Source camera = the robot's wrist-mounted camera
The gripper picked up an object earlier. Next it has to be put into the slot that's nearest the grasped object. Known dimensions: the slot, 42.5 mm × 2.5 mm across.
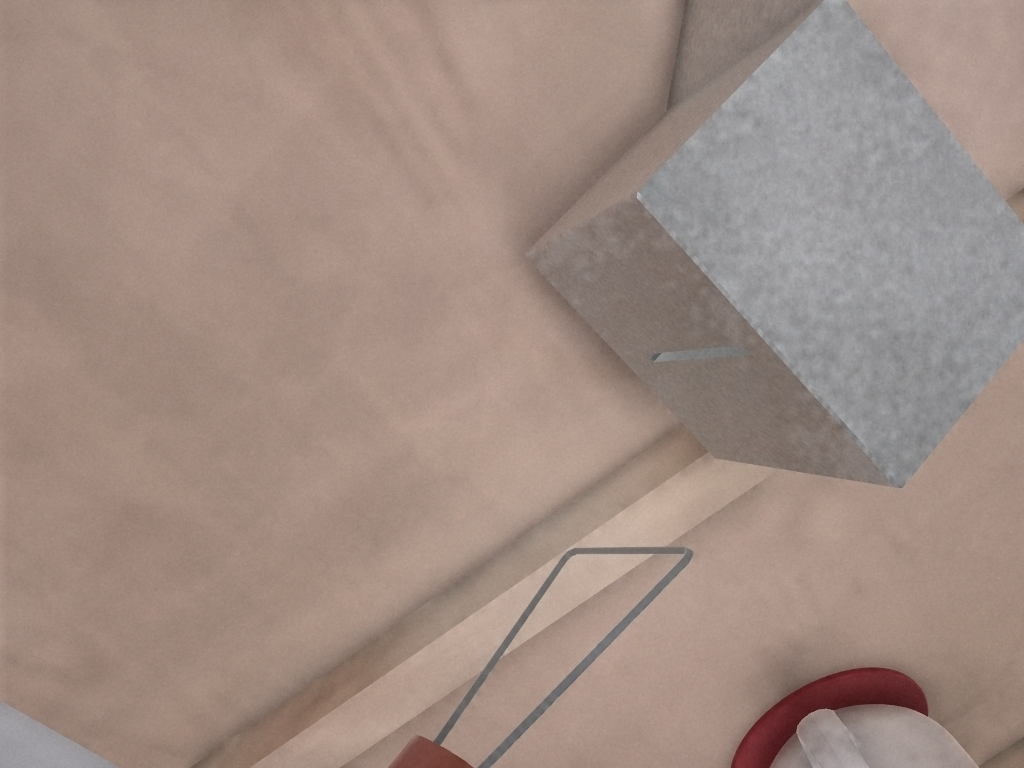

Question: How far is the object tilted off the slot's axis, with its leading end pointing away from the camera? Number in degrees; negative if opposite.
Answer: 16
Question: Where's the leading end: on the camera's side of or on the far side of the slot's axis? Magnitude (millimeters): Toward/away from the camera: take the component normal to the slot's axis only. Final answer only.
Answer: camera's side, 3 mm
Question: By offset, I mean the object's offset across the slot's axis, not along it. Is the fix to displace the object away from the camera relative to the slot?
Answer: Yes
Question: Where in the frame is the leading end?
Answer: [627, 547]
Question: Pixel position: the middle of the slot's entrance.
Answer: [692, 354]
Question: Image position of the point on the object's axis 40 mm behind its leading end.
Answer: [490, 723]
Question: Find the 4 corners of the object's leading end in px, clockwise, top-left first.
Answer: [571, 546], [693, 543], [697, 549], [574, 550]
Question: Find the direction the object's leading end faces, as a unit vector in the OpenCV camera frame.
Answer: [0.62, -0.64, 0.44]
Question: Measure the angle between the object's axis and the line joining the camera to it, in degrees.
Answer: 67 degrees
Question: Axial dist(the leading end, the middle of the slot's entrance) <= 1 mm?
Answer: no
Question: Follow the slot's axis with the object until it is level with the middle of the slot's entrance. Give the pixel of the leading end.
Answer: [756, 402]
